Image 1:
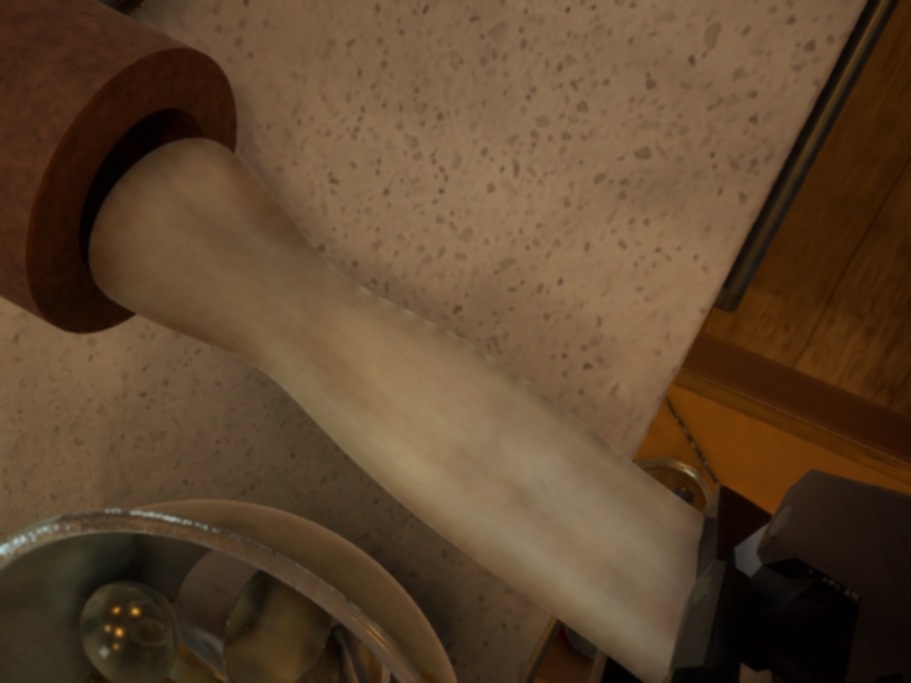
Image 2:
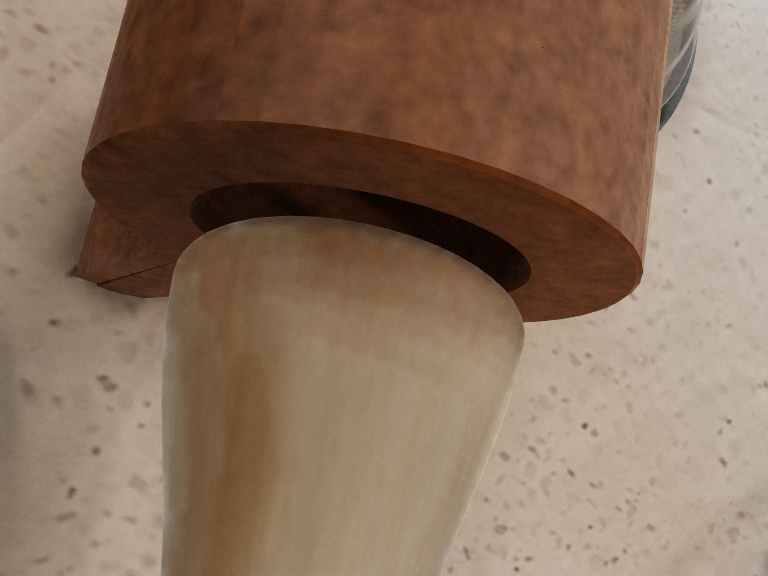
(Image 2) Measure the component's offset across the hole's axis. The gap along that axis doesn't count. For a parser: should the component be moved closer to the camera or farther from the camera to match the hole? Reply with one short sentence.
It should be moved farther from the camera.

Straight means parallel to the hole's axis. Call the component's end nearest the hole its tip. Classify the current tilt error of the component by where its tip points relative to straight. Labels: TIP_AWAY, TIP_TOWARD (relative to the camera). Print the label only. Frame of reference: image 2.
TIP_AWAY
